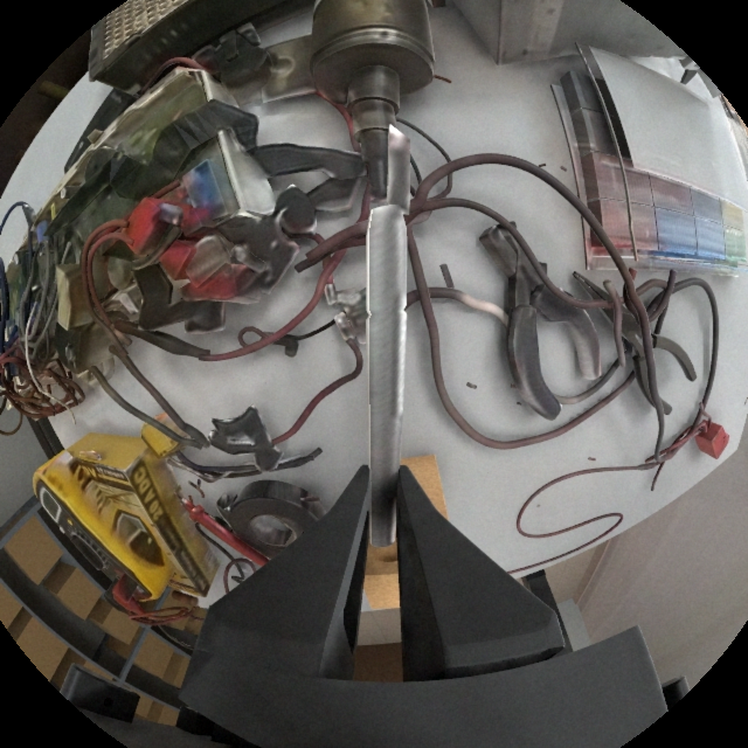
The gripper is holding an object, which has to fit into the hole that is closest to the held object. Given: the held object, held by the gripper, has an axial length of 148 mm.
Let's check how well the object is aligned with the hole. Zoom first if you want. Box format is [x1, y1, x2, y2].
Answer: [330, 470, 450, 590]
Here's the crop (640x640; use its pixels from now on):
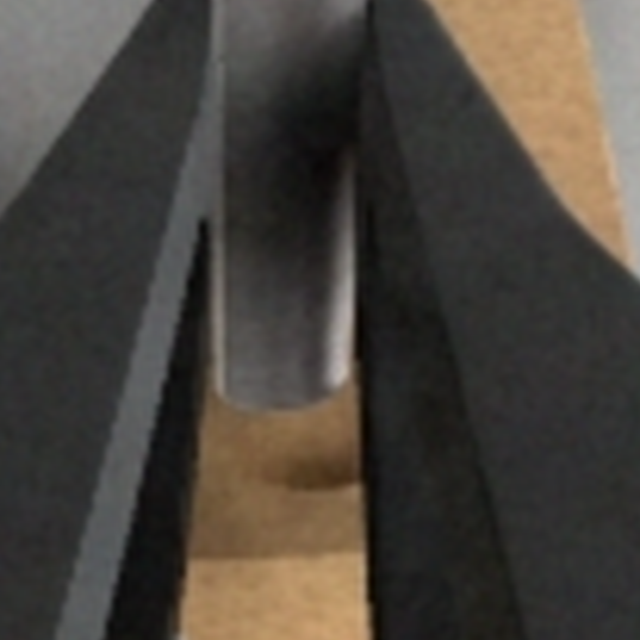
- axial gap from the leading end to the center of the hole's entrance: 7 mm
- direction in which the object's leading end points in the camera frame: [0.00, 0.90, 0.43]
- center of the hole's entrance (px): (321, 443)
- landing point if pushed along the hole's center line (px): (286, 440)
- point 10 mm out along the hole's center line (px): (307, 373)
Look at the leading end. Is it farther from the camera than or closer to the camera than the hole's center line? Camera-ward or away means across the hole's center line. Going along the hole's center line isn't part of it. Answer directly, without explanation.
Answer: farther
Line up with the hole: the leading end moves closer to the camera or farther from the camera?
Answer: closer
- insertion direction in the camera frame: [0.15, 0.93, 0.34]
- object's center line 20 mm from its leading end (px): (280, 252)
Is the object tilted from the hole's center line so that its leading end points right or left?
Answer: left
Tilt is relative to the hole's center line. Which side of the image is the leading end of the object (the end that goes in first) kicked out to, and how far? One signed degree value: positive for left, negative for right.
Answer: 8°
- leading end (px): (276, 395)
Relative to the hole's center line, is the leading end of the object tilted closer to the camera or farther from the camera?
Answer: farther
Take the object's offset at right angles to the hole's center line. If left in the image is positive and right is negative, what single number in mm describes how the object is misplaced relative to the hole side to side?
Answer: +3 mm
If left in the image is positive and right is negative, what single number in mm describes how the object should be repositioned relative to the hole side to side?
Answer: -3 mm
